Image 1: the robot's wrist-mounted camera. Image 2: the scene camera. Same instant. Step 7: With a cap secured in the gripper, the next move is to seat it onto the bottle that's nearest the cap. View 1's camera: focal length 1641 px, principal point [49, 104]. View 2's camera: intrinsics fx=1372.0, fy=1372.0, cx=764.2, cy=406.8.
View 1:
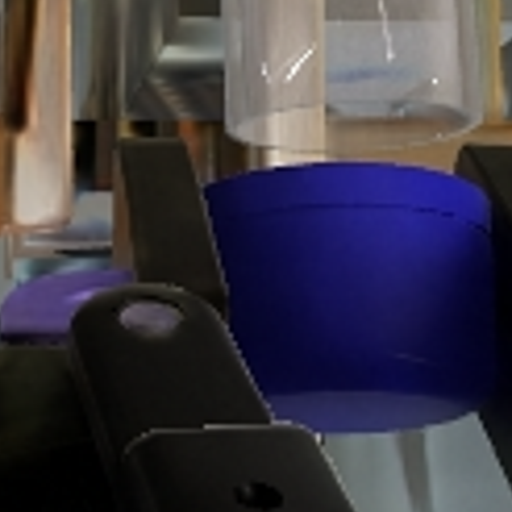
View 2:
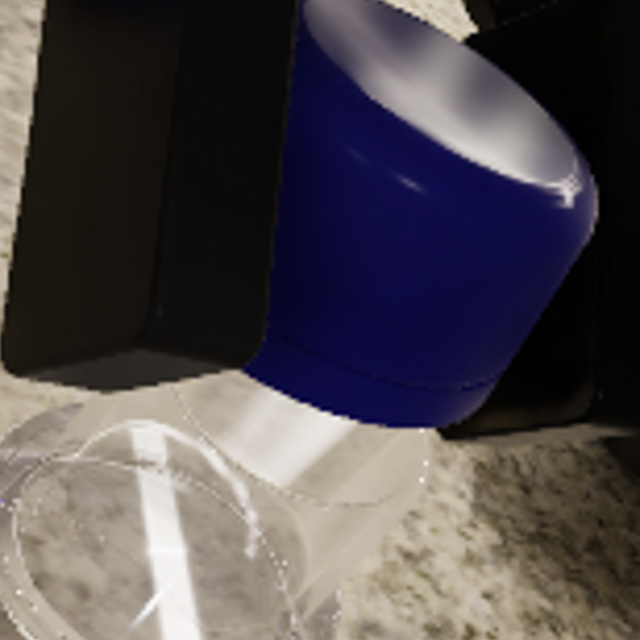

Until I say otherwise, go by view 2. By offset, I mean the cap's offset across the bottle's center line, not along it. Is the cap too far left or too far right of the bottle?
left
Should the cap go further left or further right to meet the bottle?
right
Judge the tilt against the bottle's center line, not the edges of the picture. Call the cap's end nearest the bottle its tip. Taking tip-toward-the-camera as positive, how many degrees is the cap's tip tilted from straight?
4 degrees
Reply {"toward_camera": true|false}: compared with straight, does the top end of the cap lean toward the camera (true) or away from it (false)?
{"toward_camera": false}
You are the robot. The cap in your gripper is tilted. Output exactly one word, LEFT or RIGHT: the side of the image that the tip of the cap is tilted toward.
RIGHT
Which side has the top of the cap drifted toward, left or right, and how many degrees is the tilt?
Left, 6°
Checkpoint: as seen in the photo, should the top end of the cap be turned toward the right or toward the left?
right
